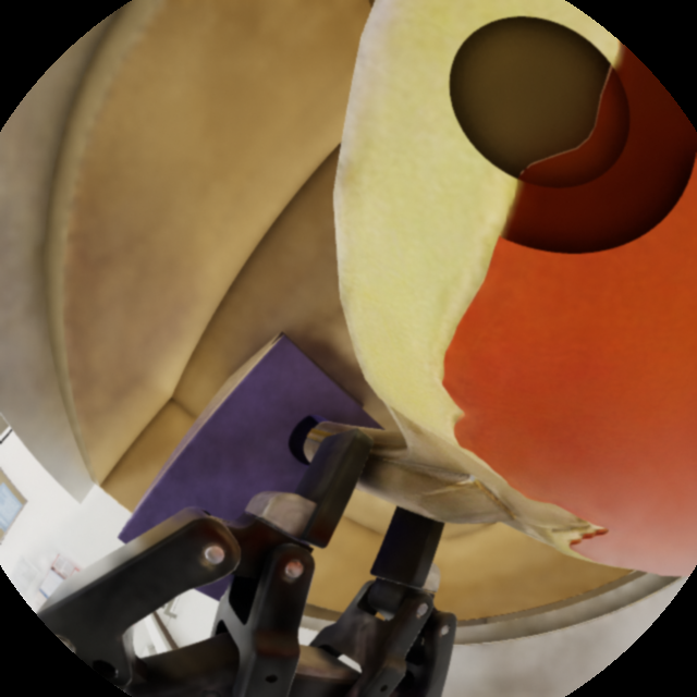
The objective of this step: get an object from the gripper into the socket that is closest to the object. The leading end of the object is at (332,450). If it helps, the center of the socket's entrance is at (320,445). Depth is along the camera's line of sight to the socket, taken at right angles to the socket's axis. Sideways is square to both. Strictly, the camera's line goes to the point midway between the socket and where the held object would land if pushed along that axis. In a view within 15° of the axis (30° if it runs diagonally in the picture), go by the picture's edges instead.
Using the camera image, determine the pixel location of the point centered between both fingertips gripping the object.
(392,467)

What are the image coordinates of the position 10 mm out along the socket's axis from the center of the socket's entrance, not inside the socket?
(326,448)

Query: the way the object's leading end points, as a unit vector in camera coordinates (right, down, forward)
[-0.46, 0.18, 0.87]

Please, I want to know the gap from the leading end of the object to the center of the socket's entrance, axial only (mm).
14

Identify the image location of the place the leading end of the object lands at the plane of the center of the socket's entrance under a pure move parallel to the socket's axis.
(322,446)

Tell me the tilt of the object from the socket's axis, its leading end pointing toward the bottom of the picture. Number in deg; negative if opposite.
1.7

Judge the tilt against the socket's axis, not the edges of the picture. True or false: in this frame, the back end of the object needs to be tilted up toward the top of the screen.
False

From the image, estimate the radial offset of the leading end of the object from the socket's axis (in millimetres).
2
